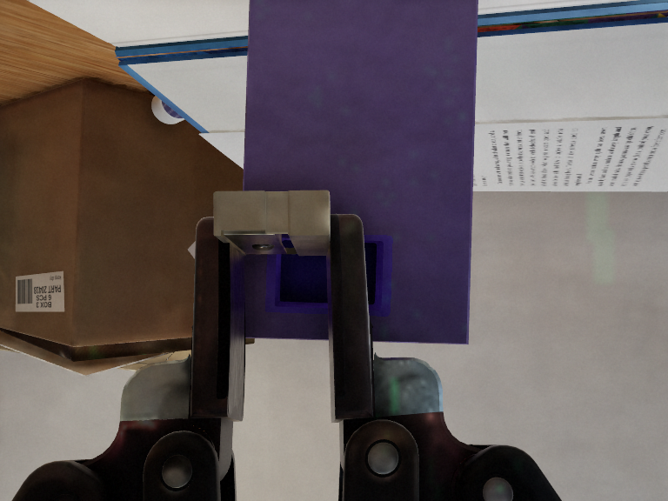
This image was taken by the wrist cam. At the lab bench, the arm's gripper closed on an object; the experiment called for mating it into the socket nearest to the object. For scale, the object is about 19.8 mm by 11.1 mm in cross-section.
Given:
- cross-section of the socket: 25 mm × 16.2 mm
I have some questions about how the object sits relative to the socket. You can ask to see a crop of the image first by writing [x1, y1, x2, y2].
[130, 50, 440, 360]
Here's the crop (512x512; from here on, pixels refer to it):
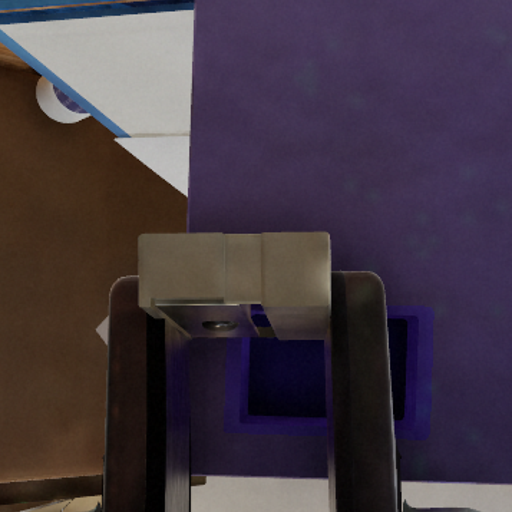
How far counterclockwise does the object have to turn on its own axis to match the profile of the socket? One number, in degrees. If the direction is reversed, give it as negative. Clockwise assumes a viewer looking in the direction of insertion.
-2.4
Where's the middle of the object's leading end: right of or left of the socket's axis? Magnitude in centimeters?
left, 0.97 cm
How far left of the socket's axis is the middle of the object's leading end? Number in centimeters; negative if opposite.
0.97
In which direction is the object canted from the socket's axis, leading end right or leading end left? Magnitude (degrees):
right, 1.2°
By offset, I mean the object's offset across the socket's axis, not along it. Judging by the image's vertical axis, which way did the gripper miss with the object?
Up
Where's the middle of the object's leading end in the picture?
(256,298)
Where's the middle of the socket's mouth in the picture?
(329,370)
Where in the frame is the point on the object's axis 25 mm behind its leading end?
(237,289)
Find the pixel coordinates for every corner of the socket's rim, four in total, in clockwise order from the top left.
(242,310), (418,315), (415,430), (239,424)
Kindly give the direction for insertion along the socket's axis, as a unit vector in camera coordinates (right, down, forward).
[-0.02, 0.01, 1.00]
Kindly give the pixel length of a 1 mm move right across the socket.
7.0
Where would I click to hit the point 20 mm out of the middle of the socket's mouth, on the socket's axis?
(331,374)
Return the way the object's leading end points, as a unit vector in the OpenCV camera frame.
[0.00, 0.01, 1.00]
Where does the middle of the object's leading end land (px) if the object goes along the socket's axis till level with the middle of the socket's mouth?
(260,301)
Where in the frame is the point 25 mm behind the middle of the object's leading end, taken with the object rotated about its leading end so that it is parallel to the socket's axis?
(242,287)
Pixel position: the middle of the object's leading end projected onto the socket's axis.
(330,371)
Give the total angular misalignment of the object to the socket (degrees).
1.2°
